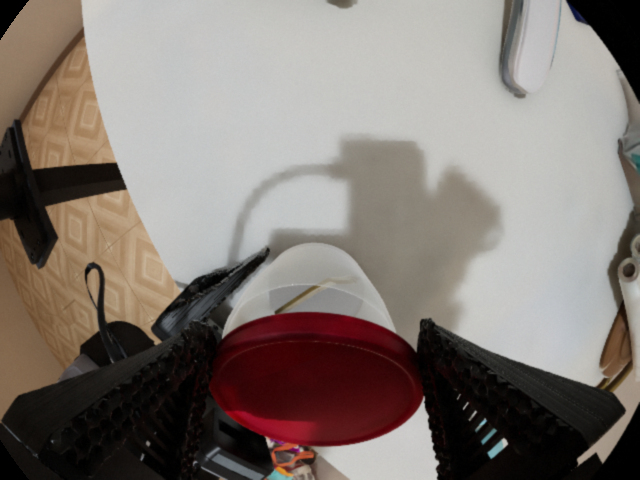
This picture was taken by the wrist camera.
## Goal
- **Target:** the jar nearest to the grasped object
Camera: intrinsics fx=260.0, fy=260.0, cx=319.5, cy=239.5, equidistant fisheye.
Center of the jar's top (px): (308, 363)
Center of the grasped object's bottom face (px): (315, 391)
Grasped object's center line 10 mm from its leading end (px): (314, 408)
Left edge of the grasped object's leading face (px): (214, 376)
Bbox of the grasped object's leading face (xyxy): [212, 310, 422, 433]
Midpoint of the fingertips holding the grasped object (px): (314, 338)
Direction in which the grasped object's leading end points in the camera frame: [0.05, -0.39, 0.92]
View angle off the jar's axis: 43°
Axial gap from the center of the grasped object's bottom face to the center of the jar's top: 15 mm
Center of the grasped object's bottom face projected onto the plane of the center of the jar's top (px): (316, 369)
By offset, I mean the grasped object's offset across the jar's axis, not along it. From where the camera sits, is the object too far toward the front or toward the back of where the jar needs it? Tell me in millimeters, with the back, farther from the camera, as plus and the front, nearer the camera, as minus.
+4 mm
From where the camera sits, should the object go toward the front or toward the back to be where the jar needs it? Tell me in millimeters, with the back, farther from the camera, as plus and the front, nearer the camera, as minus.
-4 mm
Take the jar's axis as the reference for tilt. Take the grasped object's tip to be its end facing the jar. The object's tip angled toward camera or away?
toward
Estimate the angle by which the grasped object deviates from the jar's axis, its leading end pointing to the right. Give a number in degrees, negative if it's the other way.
1
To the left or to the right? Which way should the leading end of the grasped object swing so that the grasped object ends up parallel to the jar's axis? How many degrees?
Left, 1°
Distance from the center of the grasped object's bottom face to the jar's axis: 6 mm
